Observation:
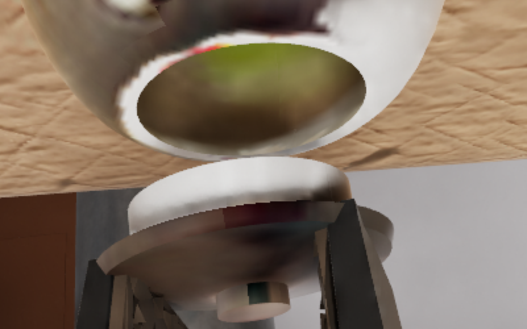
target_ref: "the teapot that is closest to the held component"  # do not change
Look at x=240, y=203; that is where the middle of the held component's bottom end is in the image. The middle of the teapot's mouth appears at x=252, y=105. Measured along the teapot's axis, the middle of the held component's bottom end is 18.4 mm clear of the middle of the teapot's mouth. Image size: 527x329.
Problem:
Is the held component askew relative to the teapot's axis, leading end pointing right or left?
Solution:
Left
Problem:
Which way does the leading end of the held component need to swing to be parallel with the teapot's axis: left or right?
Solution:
Right
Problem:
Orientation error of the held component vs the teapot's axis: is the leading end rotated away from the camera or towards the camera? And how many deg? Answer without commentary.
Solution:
Towards, 1 deg
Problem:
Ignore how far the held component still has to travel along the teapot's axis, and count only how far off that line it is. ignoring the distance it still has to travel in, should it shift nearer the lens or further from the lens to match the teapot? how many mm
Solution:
further from the lens, 2 mm
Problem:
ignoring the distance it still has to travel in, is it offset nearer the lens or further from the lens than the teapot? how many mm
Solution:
nearer the lens, 2 mm
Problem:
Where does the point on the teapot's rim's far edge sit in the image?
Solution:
x=256, y=154
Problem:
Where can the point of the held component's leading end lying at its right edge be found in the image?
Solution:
x=349, y=188
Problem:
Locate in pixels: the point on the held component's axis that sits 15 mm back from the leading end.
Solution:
x=252, y=296
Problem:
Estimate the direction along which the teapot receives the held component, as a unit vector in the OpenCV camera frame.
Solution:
[-0.11, -0.87, 0.48]
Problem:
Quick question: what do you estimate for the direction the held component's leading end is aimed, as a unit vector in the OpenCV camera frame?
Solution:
[-0.15, -0.88, 0.45]
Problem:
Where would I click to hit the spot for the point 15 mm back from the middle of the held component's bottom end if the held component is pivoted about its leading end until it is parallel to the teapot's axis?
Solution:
x=249, y=296
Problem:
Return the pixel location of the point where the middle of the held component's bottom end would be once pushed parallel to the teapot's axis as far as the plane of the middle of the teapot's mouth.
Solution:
x=231, y=102
